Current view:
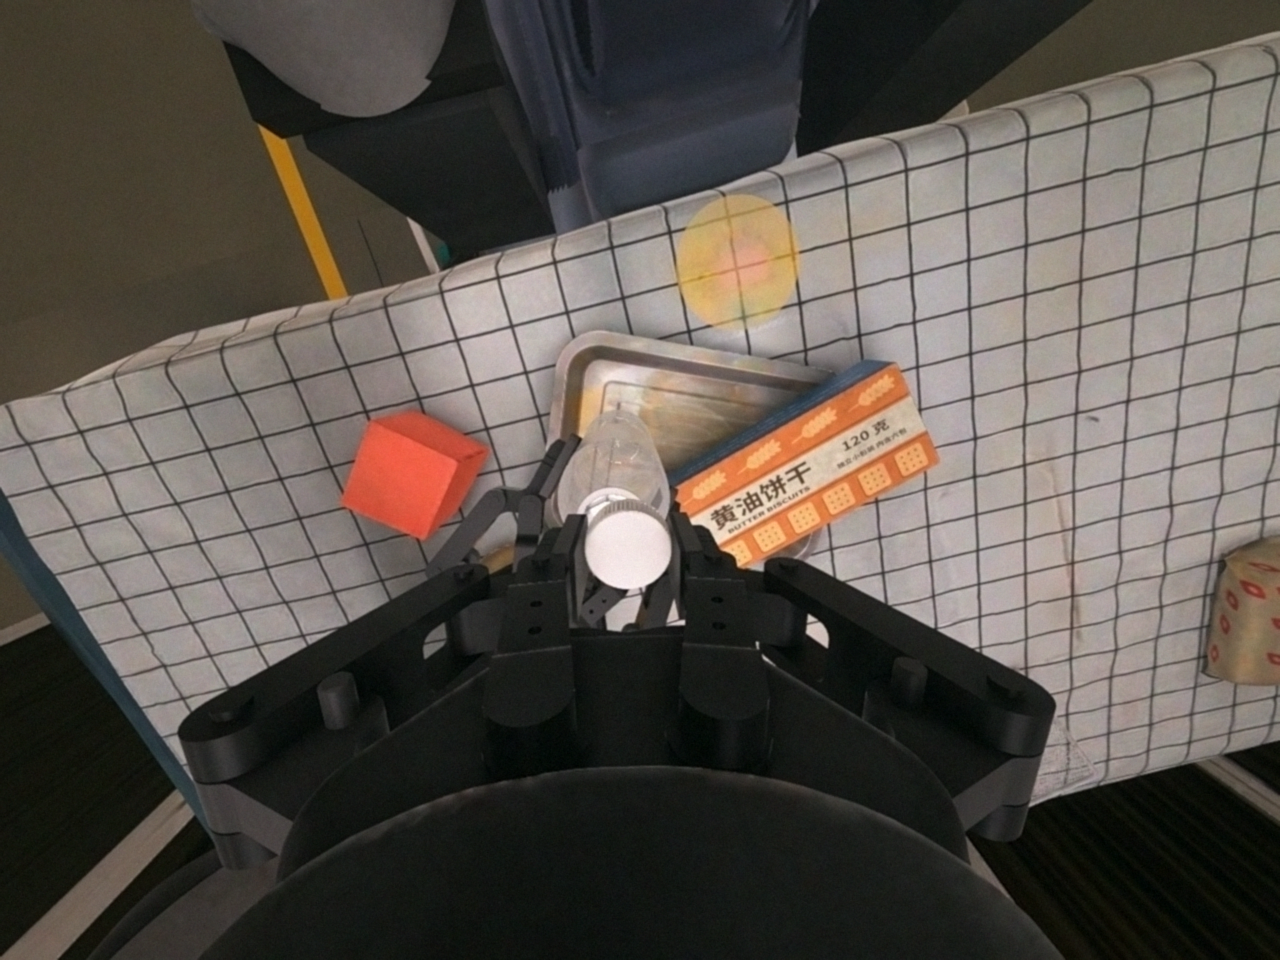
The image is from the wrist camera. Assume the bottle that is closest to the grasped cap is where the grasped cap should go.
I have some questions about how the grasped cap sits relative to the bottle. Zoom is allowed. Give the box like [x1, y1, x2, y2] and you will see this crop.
[560, 450, 720, 610]
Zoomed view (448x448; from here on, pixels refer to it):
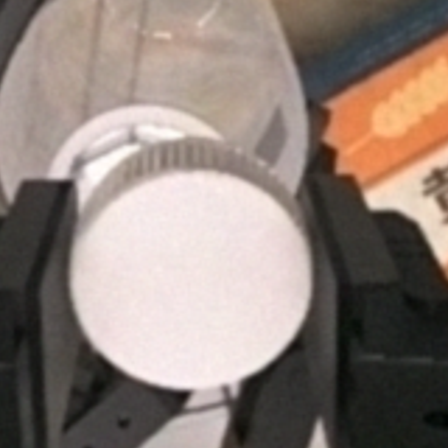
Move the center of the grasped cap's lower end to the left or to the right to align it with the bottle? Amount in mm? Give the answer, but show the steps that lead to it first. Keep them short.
Leading end at [190, 243], bottle at [137, 229]
Gap along the axis ≈ 13.6 mm
Pushed straight on, it lands at [189, 206]
Its miss has a component of 51.4 px to the right
Scale that way ≈ 7.19 px/mm
Offset = 51.4 / 7.19 = 7.1 mm
Final answer: Left, 7.1 mm
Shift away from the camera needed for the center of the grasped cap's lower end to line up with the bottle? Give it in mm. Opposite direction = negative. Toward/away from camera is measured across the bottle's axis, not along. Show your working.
Leading end at [190, 243], bottle at [137, 229]
Gap along the axis ≈ 13.6 mm
Pushed straight on, it lands at [189, 206]
Its miss has a component of 24.6 px nearer to the camera
Scale that way ≈ 6.74 px/mm
Offset = 24.6 / 6.74 = 3.6 mm
Final answer: 3.6
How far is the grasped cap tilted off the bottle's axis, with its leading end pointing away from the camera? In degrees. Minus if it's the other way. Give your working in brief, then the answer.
If it were straight, the grasped cap would be seen about 22° from end-on
It's seen about 22° from end-on
Its tail end leans 22 - 22 = 0°
Final answer: 0
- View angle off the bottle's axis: 22°
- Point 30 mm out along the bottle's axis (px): [129, 325]
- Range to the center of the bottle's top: 17.3 cm
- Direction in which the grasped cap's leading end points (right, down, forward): [-0.03, -0.26, 0.96]
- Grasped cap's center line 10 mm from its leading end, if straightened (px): [191, 275]
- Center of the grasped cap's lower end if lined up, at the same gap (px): [134, 268]
